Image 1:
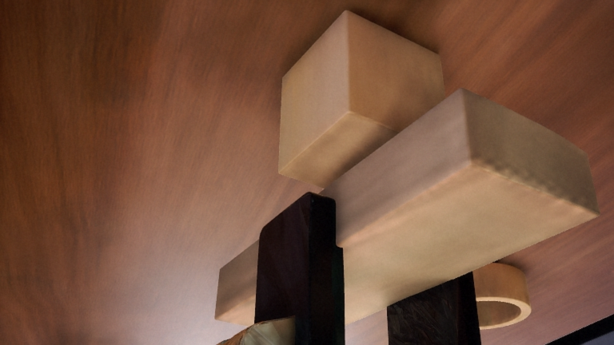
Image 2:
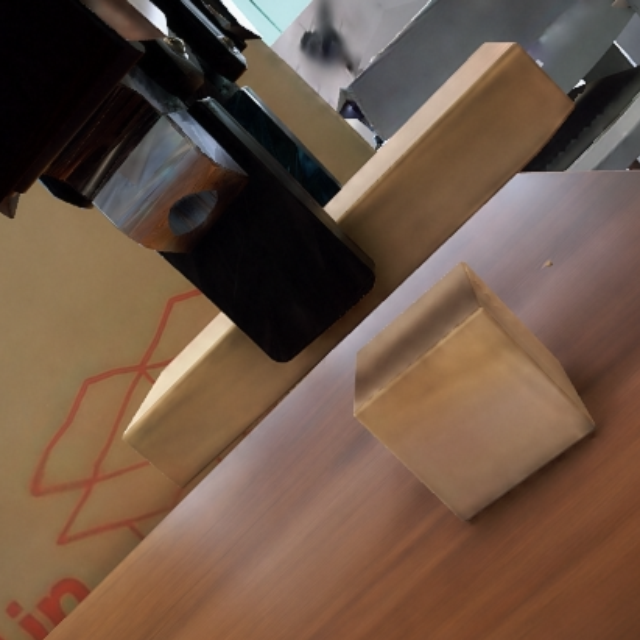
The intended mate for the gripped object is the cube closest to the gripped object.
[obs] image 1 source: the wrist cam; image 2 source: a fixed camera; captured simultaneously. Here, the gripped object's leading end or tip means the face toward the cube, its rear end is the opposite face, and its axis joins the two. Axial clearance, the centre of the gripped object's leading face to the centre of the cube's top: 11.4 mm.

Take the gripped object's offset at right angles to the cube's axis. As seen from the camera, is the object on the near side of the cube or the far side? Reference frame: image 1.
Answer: far
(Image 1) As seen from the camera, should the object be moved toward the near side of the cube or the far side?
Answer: near
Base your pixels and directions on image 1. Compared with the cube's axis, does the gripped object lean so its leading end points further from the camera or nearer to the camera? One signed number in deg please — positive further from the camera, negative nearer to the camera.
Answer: -1
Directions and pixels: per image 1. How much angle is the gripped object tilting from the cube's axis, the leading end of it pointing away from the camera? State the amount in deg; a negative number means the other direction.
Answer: -1
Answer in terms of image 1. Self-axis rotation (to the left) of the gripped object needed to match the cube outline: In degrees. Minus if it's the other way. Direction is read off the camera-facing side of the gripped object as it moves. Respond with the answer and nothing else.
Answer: -1
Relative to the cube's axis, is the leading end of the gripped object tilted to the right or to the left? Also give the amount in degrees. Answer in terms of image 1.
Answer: 1° right
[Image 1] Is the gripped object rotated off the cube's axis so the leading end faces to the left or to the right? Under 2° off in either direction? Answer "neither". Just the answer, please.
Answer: neither
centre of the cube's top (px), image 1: [363, 164]
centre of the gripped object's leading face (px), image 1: [367, 215]
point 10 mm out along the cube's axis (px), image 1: [364, 204]
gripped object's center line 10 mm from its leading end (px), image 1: [368, 257]
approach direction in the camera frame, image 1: [0.02, -0.85, 0.52]
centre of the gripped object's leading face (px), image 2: [359, 299]
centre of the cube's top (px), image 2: [409, 332]
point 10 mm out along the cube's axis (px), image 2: [371, 295]
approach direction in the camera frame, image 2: [0.72, 0.68, 0.16]
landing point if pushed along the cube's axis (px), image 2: [403, 342]
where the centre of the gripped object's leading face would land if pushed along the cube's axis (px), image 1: [366, 170]
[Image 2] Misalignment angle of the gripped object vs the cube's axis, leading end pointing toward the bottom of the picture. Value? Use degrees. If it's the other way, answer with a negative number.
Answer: -1
